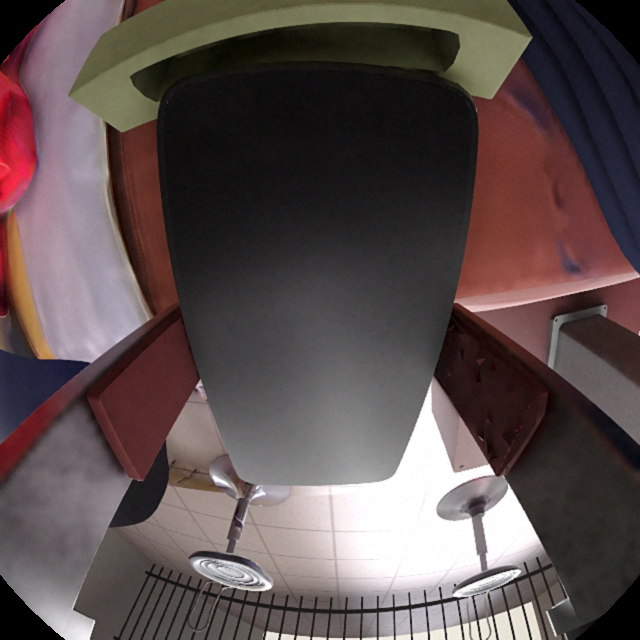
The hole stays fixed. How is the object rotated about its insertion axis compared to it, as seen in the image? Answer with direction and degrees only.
clockwise 8 degrees

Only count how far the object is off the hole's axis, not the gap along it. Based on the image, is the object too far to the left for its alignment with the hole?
No

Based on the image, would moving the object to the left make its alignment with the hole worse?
No

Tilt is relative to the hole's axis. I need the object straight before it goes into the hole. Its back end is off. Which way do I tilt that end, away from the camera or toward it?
Toward the camera.

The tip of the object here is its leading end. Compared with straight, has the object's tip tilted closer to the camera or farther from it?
Closer to the camera.

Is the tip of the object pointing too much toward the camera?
Yes

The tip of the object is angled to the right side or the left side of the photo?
It is angled to the left side.

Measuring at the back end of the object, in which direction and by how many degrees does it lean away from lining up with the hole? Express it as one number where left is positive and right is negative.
-2°

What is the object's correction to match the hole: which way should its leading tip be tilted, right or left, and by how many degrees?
Right, 2 degrees

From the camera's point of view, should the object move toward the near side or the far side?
Toward the near side.
